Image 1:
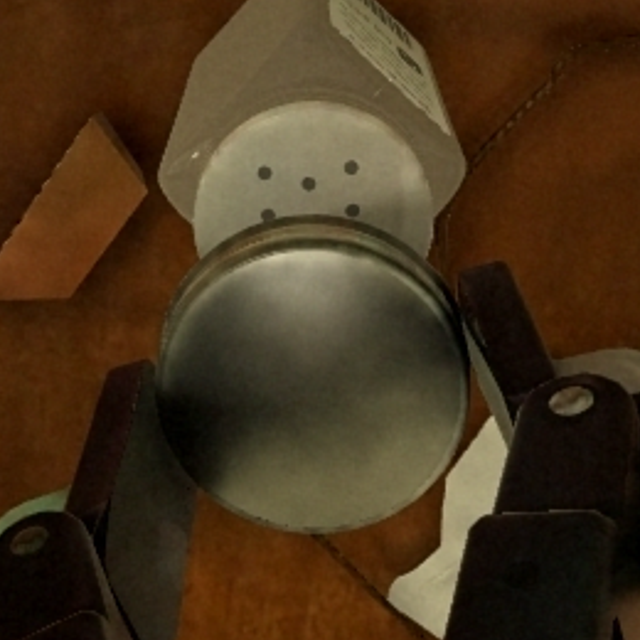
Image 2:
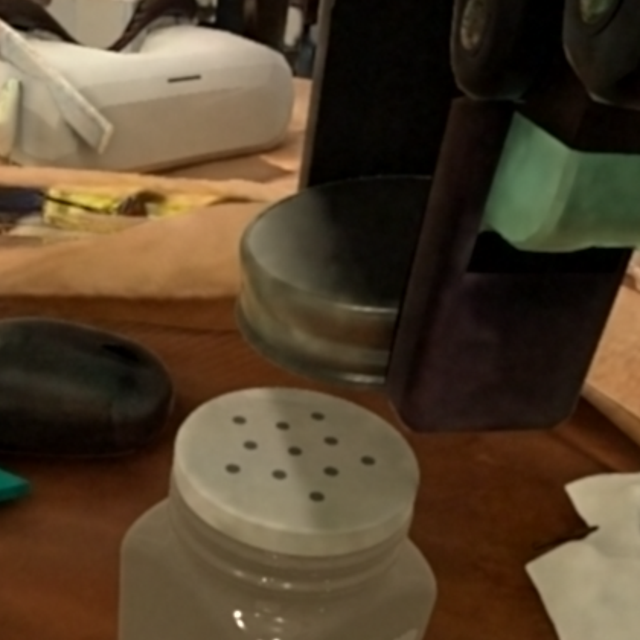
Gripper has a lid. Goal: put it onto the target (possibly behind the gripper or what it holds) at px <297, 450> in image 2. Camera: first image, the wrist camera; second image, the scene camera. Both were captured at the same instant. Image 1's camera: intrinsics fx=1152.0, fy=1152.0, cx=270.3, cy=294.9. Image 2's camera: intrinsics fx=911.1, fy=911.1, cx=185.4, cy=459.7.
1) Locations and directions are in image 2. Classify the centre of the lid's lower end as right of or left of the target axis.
right
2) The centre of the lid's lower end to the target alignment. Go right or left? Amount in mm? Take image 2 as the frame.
9.9 mm left
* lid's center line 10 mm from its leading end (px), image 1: [310, 391]
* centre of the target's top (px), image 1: [313, 228]
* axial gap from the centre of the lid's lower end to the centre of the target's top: 27.0 mm
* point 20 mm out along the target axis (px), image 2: [316, 340]
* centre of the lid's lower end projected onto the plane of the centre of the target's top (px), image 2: [359, 461]
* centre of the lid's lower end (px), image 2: [394, 308]
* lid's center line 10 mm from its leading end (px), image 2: [398, 241]
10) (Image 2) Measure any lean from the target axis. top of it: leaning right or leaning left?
left
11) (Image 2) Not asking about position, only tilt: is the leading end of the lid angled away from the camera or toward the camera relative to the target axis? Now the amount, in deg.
3.4° away
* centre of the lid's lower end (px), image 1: [313, 364]
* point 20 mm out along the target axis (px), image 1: [315, 281]
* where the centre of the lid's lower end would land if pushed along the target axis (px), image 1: [310, 283]
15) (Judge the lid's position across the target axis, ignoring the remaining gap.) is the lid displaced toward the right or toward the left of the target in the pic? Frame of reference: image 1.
toward the left
